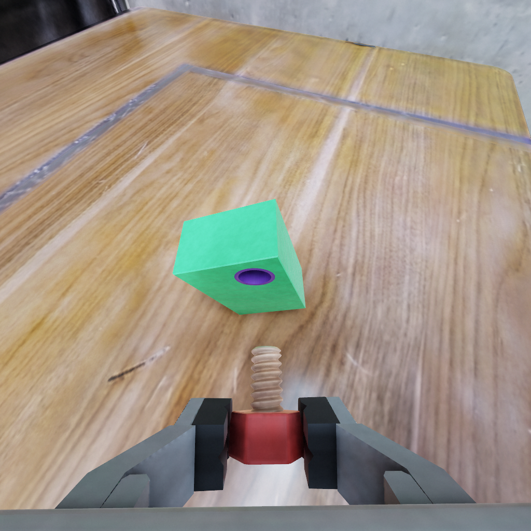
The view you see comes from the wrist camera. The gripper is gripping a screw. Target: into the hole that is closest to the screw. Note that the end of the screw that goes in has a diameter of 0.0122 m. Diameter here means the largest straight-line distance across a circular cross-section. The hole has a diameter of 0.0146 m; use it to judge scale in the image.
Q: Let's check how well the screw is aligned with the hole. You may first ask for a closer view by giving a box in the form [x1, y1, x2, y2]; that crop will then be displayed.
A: [110, 230, 400, 520]
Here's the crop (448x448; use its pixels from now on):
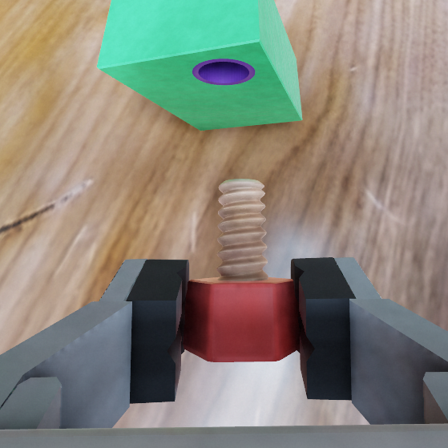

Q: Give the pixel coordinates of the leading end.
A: (241, 182)

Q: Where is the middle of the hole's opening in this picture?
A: (223, 73)

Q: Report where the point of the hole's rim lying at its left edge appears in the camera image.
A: (198, 73)

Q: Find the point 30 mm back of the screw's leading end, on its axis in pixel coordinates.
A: (242, 327)

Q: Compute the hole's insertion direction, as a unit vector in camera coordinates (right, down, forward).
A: [-0.01, -0.88, 0.47]

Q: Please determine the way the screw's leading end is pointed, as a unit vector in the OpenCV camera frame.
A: [0.00, -0.85, 0.53]

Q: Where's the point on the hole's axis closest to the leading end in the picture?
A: (222, 178)

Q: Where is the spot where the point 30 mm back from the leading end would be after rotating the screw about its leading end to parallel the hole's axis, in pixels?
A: (243, 325)

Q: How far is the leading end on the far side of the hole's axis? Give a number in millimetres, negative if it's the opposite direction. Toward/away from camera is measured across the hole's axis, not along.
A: 7.8

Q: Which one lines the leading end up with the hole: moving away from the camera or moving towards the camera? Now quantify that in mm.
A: towards, 7.8 mm
